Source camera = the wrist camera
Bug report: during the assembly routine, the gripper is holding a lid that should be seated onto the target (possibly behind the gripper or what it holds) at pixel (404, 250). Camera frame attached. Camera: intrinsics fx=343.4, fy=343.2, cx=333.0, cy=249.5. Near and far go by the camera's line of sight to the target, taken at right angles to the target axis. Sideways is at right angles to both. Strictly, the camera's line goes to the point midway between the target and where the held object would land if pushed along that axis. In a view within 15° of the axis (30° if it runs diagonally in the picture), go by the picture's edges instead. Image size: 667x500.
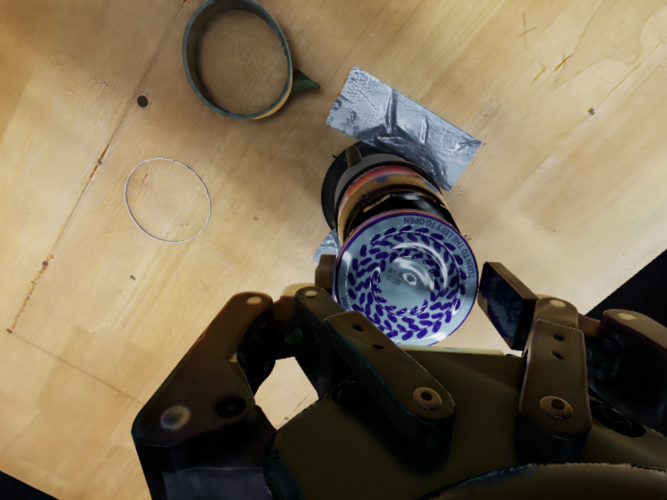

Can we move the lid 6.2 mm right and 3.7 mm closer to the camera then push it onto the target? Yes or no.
No. Tilt the lid's tail end 4° left and 8° farther from the camera, pivoting on its leading end. Then make that move, and push it straight on.
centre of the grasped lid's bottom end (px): (403, 278)
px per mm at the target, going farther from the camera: 1.7
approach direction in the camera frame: [0.03, -0.34, 0.94]
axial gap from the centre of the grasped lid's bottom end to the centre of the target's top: 23.6 mm
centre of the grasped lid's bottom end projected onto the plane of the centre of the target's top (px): (396, 260)
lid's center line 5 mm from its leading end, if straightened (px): (404, 283)
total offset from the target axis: 7.2 mm
